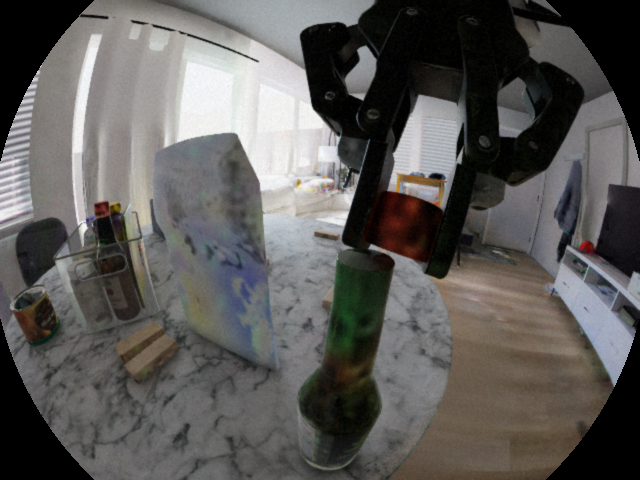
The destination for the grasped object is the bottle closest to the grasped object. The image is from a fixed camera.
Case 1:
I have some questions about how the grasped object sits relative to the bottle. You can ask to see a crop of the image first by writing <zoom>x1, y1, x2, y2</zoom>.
<zoom>320, 150, 500, 330</zoom>
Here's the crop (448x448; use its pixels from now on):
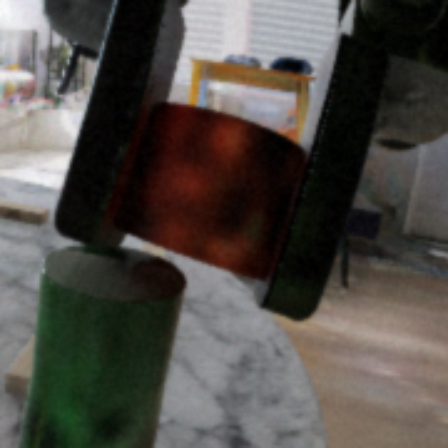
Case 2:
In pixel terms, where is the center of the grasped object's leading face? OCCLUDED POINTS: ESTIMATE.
[193, 252]
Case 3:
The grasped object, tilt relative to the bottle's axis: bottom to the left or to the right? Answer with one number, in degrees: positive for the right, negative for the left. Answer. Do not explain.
-10
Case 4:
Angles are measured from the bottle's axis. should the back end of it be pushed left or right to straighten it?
left
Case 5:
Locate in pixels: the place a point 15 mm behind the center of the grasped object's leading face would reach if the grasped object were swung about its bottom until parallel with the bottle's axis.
[209, 148]
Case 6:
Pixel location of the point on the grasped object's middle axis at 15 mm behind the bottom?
[225, 152]
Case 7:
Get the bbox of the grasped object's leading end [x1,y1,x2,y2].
[112, 224, 273, 282]
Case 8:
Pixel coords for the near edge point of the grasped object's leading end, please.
[202, 263]
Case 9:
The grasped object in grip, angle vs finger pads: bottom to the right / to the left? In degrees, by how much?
0°
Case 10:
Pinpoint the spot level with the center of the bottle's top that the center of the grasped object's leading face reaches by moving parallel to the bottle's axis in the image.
[188, 277]
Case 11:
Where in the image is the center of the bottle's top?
[114, 269]
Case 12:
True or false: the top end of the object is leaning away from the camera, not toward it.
True
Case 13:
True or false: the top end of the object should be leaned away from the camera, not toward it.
False
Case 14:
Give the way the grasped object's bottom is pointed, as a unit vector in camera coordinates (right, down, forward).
[-0.29, 0.95, 0.13]
